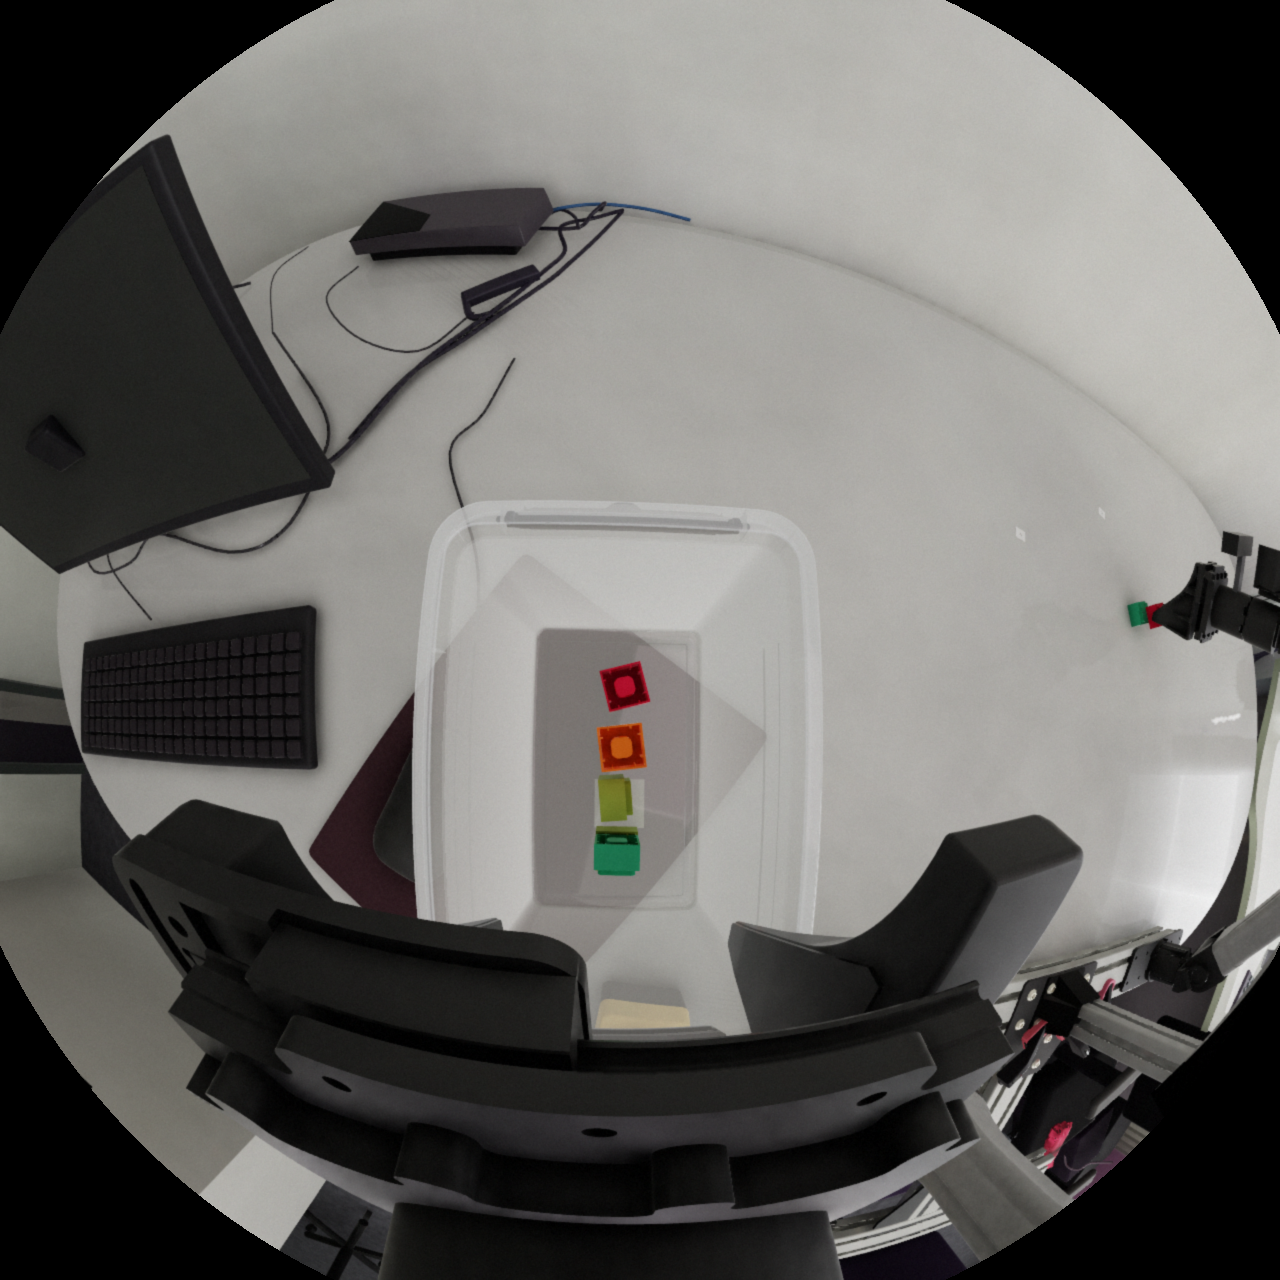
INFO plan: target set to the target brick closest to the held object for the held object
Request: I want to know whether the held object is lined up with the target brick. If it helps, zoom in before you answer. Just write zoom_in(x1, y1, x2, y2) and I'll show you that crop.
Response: zoom_in(1110, 570, 1210, 670)
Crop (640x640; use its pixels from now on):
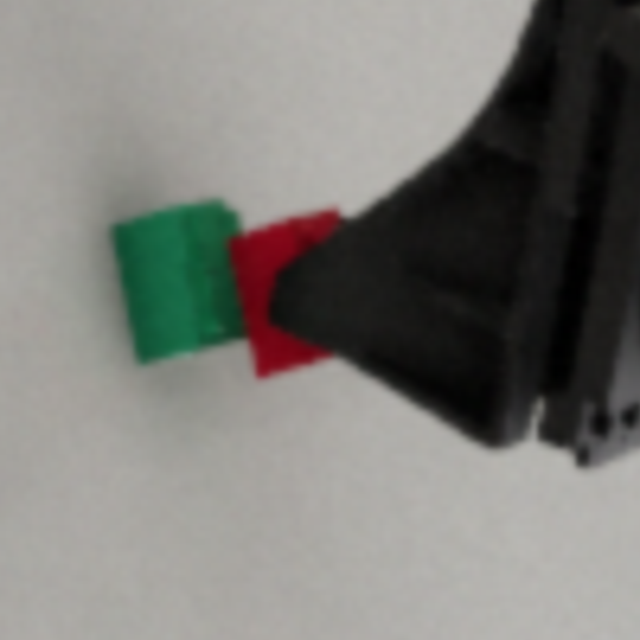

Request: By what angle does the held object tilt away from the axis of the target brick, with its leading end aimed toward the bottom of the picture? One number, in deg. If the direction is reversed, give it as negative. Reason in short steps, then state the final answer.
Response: Leading end at (267, 302)
10 mm back along its center line: (300, 292)
If it were straight, that would be at (300, 293)
The difference has a component of 1.0 px toward the top of the picture
At about 4.51 px/mm, that's 1.0 / 4.51 = 0.2 mm
Its back end leans asin(0.2 / 10) = 1° that way, so its leading end points toward the bottom of the picture
So: 1

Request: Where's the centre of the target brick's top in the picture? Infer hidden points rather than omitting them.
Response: (228, 268)

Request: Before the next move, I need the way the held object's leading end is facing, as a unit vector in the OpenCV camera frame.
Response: [-0.04, 0.19, 0.98]

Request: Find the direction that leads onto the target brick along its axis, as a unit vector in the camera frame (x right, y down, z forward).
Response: [-0.05, 0.17, 0.98]

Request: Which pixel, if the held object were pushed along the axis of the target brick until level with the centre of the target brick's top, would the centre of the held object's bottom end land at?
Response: (262, 303)

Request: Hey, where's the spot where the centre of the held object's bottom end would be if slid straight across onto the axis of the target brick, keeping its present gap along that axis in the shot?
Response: (233, 266)
